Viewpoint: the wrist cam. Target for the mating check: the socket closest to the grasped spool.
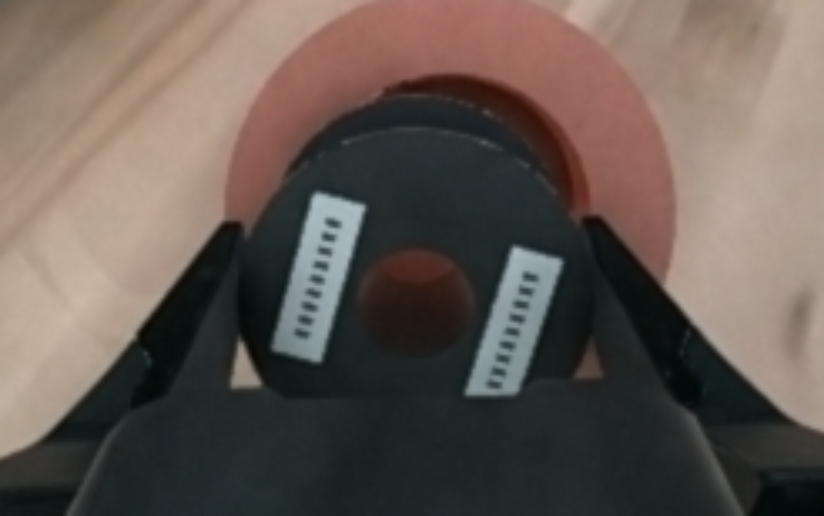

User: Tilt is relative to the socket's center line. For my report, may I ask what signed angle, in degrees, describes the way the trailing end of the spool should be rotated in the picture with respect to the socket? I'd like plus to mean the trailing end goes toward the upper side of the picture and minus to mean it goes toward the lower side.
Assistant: +11°
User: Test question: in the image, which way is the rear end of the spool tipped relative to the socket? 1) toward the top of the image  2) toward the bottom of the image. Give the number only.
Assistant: 2
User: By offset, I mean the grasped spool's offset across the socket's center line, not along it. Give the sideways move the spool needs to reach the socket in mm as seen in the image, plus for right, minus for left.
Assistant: +8.6 mm
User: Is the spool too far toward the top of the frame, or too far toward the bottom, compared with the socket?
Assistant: Too far toward the bottom
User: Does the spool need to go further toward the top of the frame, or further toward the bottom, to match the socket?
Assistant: Further toward the top
